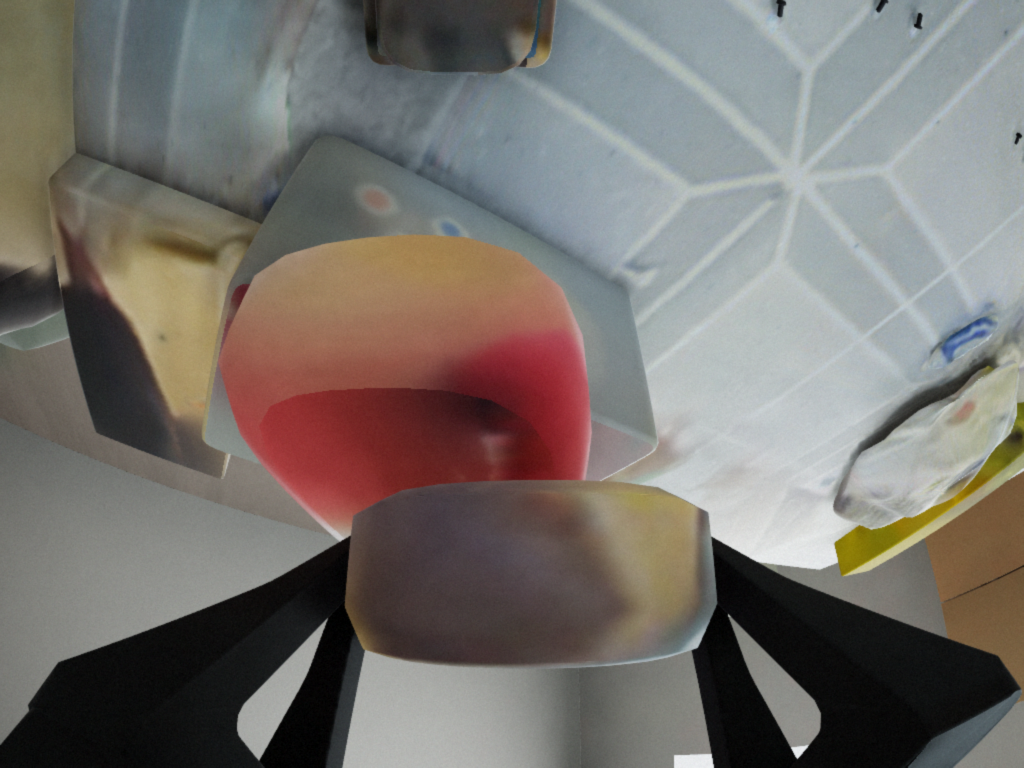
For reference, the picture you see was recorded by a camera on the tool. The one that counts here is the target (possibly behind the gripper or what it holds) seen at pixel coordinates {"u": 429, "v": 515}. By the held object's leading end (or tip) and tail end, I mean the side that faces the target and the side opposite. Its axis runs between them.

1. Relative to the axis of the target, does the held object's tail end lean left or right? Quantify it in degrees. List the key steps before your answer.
Leading end at (527, 547)
20 mm back along its center line: (527, 623)
If it were straight, that would be at (528, 622)
The difference has a component of 0.4 px right
At about 3.97 px/mm, that's 0.4 / 3.97 = 0.1 mm
Its tail end leans asin(0.1 / 20) = 0° that way
So: 0°
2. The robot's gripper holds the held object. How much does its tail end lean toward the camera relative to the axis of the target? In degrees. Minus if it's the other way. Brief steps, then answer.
Leading end at (527, 547)
20 mm back along its center line: (527, 623)
If it were straight, that would be at (528, 622)
The difference has a component of 1.8 px away from the camera
At about 0.73 px/mm, that's 1.8 / 0.73 = 2.5 mm
Its tail end leans asin(2.5 / 20) = 7° that way, so its leading end points toward the camera
So: -7
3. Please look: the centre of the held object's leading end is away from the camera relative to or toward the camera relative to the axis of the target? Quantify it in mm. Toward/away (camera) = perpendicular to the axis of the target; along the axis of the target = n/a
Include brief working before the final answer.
Leading end at (527, 547), target at (429, 515)
Gap along the axis ≈ 10.9 mm
Pushed straight on, it lands at (527, 510)
Its miss has a component of 9.2 px toward the camera
Scale that way ≈ 1.3 px/mm
Offset = 9.2 / 1.3 = 7.1 mm
So: Toward, 7.1 mm
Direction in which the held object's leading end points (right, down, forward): [0.01, -0.87, 0.48]
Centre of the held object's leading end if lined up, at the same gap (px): (426, 551)
